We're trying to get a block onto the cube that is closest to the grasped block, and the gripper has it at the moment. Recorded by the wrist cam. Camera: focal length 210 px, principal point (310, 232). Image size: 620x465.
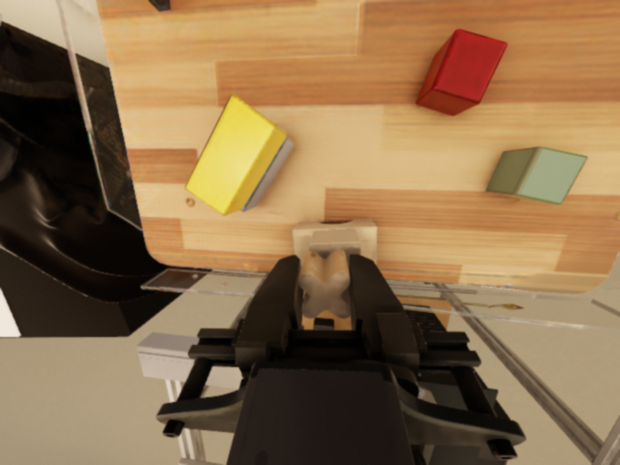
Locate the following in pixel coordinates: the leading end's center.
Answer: (325, 270)

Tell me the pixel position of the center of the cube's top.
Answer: (335, 266)

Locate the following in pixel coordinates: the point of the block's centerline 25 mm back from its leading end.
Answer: (325, 293)

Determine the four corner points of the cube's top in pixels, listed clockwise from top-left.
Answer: (308, 243), (361, 241), (362, 287), (312, 288)

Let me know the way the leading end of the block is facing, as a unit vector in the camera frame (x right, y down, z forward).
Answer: [0.09, -0.27, 0.96]

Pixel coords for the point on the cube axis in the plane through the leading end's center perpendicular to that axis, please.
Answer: (335, 268)

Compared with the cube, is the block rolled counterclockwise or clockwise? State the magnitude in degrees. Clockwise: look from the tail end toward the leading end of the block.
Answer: 0°

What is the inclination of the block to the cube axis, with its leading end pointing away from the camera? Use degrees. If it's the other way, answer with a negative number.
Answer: 0

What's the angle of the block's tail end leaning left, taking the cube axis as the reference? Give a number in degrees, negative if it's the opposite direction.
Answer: -1

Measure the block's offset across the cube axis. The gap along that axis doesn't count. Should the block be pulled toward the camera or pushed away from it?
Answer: pulled

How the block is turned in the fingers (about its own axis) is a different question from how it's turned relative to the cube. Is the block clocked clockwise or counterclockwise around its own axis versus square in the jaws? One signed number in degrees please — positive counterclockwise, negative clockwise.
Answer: +2
